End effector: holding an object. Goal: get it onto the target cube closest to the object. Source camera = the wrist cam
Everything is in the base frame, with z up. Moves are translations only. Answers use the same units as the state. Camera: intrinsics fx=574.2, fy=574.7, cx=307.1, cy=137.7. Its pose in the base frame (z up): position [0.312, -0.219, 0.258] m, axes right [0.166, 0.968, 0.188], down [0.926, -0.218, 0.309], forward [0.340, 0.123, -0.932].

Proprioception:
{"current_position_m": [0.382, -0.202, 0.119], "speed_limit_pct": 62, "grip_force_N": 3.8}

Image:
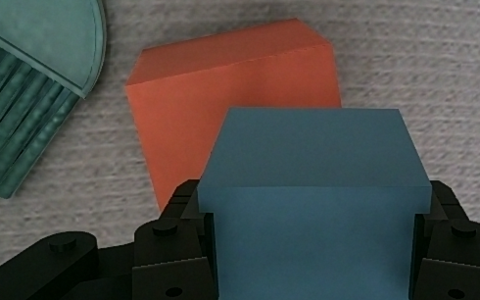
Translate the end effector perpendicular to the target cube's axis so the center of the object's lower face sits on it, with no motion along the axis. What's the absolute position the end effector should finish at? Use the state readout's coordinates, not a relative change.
[0.380, -0.218, 0.119]
